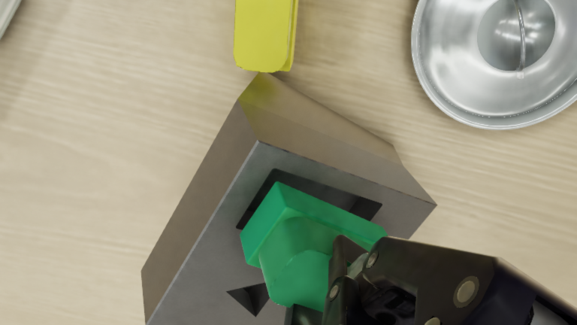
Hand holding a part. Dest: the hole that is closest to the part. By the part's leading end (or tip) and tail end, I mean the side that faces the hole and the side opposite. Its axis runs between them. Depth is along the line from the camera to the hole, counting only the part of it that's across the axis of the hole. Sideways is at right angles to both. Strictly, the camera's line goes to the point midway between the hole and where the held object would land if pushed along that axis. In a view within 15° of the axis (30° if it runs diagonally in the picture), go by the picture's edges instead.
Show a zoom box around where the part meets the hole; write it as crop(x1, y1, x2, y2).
crop(100, 15, 410, 325)
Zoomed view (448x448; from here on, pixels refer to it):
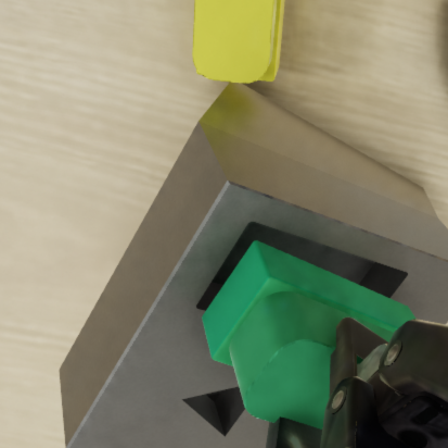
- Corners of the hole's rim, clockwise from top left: x=250, y=220, x=409, y=273, x=353, y=345, x=194, y=308
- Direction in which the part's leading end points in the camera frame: [-0.24, -0.50, 0.83]
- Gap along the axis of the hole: 10 mm

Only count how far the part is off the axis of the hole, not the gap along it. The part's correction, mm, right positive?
3 mm
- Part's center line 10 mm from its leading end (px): x=319, y=333
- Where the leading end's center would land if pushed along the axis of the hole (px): x=299, y=292
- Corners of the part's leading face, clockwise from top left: x=255, y=239, x=410, y=307, x=355, y=373, x=200, y=318

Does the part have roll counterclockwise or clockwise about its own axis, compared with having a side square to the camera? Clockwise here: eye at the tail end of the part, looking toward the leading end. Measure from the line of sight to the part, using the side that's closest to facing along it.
Counterclockwise
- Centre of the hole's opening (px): x=307, y=289
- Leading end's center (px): x=309, y=312
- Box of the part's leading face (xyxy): [200, 239, 410, 373]

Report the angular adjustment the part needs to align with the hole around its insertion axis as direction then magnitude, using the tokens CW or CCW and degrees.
CCW 3

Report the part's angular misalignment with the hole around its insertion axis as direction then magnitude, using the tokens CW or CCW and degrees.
CW 3
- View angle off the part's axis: 43 degrees
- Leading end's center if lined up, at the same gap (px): x=317, y=309

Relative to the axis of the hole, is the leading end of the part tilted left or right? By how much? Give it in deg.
Right, 2 degrees

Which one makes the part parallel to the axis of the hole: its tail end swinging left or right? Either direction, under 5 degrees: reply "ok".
ok

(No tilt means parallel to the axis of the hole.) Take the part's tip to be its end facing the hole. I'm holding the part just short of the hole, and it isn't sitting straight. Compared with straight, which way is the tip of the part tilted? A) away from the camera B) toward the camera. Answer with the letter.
A
